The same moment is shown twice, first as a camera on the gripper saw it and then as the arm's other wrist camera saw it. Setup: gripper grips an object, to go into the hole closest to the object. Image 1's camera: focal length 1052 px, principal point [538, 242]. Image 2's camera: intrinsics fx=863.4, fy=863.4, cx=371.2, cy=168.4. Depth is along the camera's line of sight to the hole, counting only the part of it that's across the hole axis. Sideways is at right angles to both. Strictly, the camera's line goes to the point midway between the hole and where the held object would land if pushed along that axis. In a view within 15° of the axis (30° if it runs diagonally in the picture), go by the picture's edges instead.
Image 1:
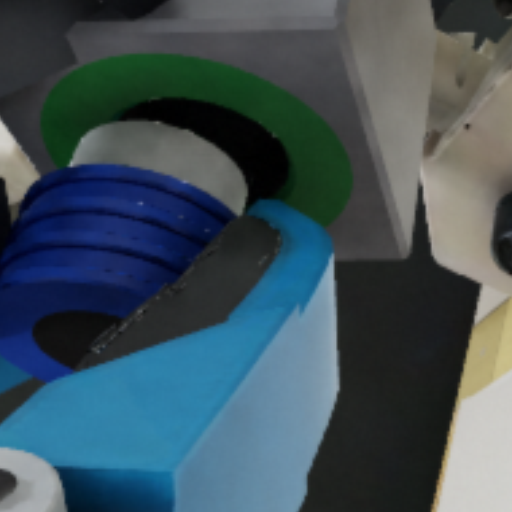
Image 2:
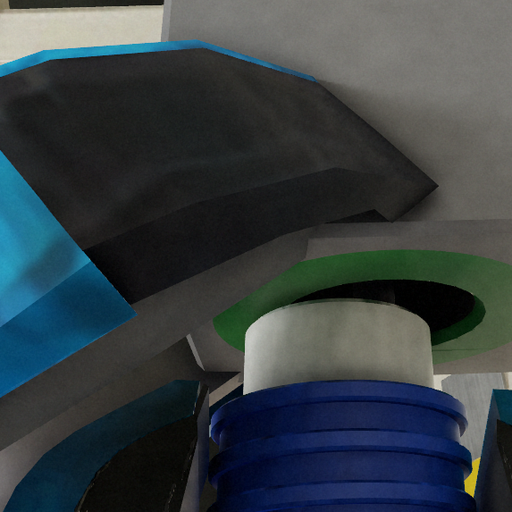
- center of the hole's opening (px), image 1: [200, 161]
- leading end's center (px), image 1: [164, 173]
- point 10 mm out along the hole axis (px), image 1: [189, 202]
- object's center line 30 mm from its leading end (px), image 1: [120, 303]
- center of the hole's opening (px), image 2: [380, 319]
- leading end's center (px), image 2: [338, 331]
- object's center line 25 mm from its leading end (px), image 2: [341, 480]
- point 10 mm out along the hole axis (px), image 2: [384, 375]
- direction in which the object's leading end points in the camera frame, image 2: [-0.04, -0.86, 0.52]
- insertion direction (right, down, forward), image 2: [-0.06, -0.86, 0.50]
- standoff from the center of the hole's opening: 1.3 mm
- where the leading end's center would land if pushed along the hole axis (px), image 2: [337, 324]
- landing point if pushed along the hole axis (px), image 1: [165, 168]
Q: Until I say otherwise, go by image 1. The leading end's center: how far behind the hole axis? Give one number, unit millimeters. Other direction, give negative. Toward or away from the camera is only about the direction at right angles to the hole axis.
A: 5.1
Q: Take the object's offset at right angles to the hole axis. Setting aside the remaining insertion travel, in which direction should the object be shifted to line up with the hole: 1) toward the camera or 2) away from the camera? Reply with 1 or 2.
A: 1
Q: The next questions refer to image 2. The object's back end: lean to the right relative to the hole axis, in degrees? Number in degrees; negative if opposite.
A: -1
